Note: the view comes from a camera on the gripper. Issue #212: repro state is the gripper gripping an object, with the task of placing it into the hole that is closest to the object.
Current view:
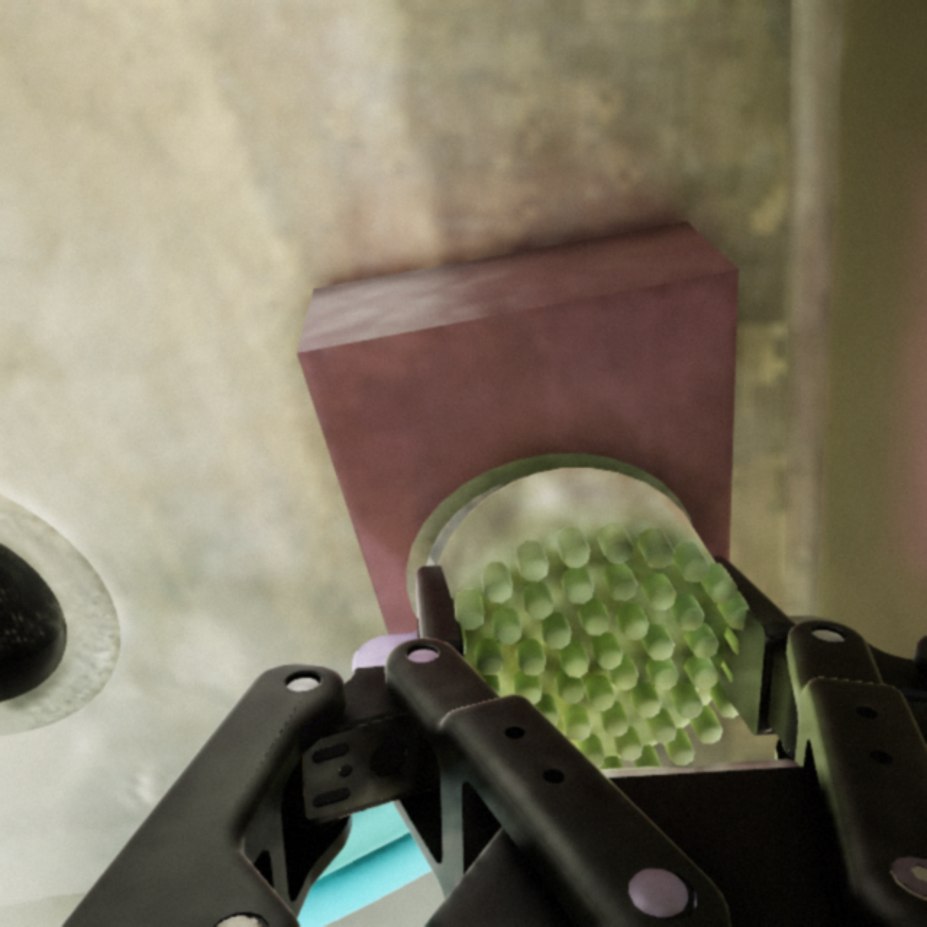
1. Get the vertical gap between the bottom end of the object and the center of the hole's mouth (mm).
10.2
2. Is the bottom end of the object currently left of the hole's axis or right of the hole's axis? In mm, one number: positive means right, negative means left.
+2.7
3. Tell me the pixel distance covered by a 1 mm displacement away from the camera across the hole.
3.0
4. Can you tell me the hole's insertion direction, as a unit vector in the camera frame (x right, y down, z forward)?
[-0.07, -0.55, 0.83]
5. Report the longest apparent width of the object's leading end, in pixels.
253
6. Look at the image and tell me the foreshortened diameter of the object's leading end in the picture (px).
204
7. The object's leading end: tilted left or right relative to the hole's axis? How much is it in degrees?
2 degrees left
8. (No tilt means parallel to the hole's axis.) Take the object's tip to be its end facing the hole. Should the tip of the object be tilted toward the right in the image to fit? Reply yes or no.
yes
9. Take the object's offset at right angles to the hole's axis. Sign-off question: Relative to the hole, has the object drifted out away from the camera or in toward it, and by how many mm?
In toward the camera, 8.1 mm
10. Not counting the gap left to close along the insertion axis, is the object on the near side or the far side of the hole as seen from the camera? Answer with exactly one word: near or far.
near
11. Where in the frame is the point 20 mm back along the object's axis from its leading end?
(582, 633)
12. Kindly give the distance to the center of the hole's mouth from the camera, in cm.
19.3 cm
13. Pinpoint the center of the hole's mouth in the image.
(551, 575)
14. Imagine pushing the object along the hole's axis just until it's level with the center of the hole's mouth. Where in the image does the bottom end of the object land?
(556, 548)
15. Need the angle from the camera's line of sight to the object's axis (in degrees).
37
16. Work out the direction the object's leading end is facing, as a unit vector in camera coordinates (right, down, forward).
[-0.07, -0.45, 0.89]
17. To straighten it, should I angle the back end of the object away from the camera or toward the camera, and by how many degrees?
Away from the camera, 7 degrees
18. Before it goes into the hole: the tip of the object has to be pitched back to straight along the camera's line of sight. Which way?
Toward the lens
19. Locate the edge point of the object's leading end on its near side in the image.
(537, 469)
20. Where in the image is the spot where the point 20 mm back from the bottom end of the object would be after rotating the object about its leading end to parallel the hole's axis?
(581, 641)
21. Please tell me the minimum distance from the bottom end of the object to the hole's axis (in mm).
8.6
